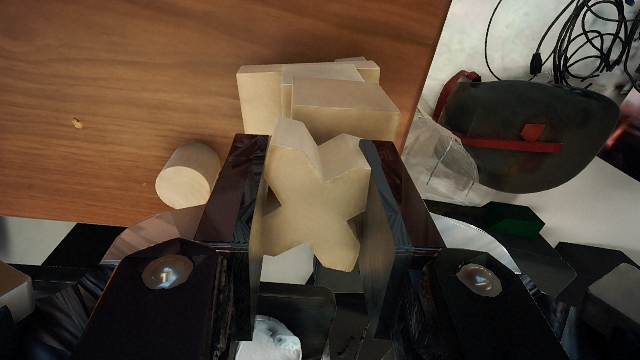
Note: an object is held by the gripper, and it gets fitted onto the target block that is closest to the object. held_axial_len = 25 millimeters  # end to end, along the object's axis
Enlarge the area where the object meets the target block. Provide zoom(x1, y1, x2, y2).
zoom(160, 0, 500, 340)
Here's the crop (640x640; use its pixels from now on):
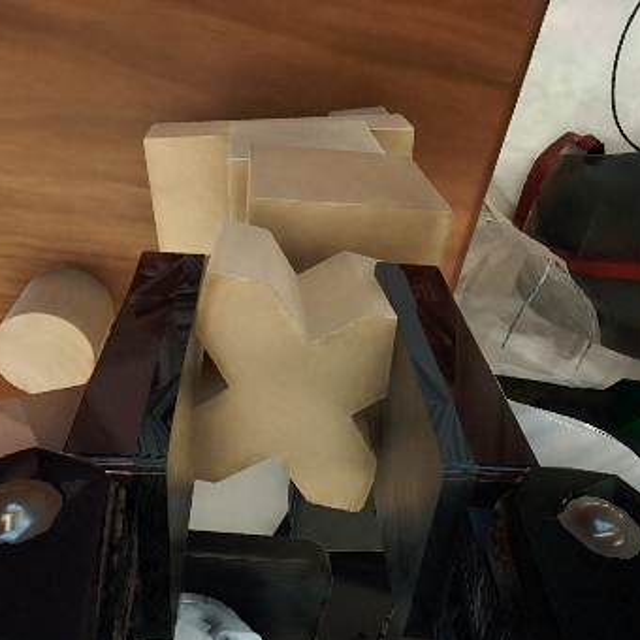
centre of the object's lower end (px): (283, 319)
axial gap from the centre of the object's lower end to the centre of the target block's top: 5.4 mm
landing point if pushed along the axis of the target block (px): (281, 301)

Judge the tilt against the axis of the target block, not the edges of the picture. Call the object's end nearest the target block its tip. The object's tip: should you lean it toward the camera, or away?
toward
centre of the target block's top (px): (341, 296)

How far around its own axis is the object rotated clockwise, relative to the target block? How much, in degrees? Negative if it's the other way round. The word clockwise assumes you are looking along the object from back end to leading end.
11

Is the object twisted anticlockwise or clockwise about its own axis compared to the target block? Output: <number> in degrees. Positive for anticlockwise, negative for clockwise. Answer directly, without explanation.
-11
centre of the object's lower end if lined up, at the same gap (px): (345, 314)

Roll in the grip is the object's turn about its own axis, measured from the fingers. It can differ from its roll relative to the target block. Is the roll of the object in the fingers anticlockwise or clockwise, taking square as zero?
clockwise
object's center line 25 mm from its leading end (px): (290, 402)
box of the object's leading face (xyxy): [182, 216, 388, 409]
